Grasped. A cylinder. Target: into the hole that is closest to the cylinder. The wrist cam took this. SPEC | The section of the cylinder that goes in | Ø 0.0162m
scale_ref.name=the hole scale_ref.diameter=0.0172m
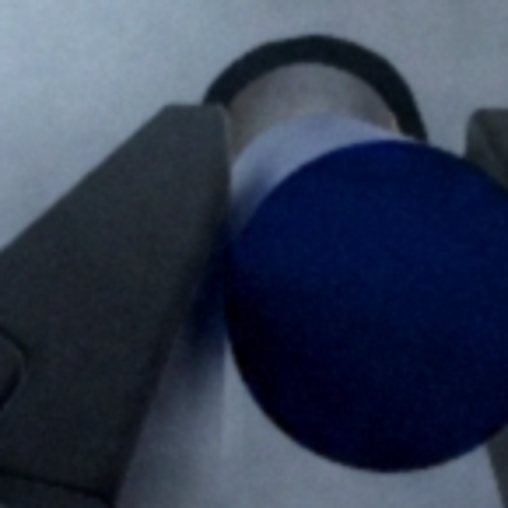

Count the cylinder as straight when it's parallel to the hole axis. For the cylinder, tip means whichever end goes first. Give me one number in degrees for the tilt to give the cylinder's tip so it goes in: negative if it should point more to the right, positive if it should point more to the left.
-2.1°
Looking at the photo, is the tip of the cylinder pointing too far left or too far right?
It's pointing too far left.
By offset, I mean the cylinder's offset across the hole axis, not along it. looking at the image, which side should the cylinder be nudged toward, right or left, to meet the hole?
left
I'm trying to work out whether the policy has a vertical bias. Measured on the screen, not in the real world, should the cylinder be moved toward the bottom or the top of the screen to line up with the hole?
Top
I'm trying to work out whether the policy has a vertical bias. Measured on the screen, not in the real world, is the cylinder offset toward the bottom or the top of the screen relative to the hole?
Bottom
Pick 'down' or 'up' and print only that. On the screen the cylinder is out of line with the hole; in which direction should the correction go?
up
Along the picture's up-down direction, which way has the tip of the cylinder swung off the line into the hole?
Downward
